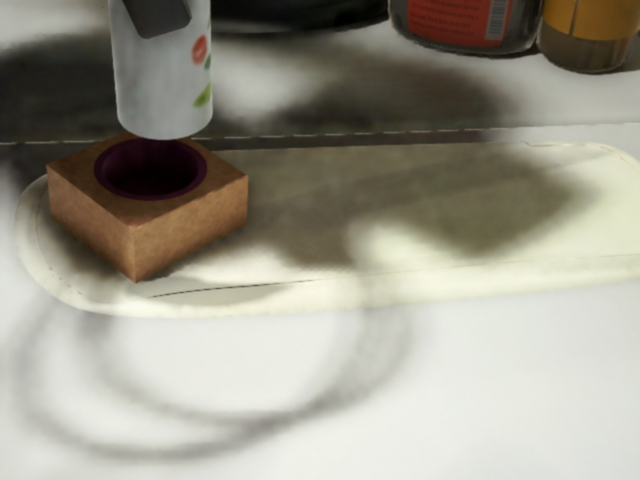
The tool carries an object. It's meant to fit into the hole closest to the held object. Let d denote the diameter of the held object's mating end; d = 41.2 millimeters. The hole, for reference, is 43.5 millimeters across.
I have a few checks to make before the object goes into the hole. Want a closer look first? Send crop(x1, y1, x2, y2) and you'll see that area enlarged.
crop(40, 0, 310, 270)
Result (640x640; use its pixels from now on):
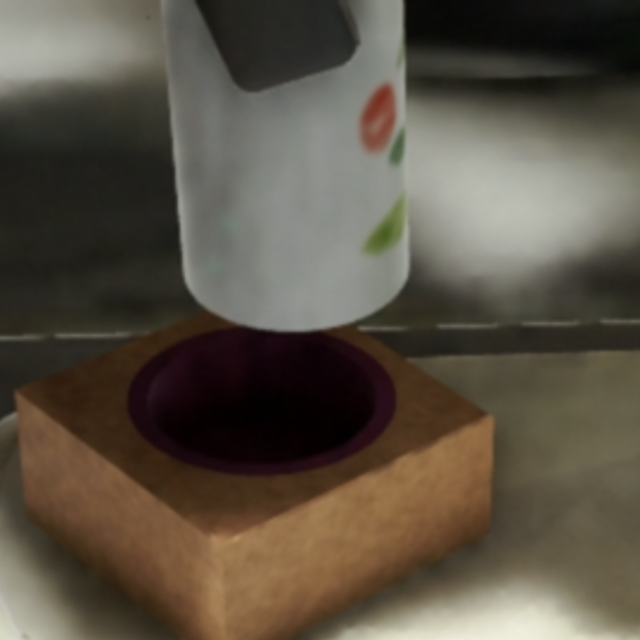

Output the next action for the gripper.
Tilt the object's back end 2° away from the camera, pivoting on its lower end. Move the object 0.69 cm left and 0.24 cm away from the camera. Then slide it straight in.

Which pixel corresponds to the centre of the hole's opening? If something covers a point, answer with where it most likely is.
[262, 397]

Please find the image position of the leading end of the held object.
[296, 268]

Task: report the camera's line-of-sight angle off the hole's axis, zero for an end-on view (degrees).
56°

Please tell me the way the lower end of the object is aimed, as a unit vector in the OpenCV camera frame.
[-0.04, 0.77, 0.64]

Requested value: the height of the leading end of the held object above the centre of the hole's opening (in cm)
3.04 cm

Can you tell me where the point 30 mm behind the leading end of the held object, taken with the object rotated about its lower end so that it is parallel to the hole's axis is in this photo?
[294, 124]

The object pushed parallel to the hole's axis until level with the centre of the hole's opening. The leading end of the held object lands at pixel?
[299, 404]
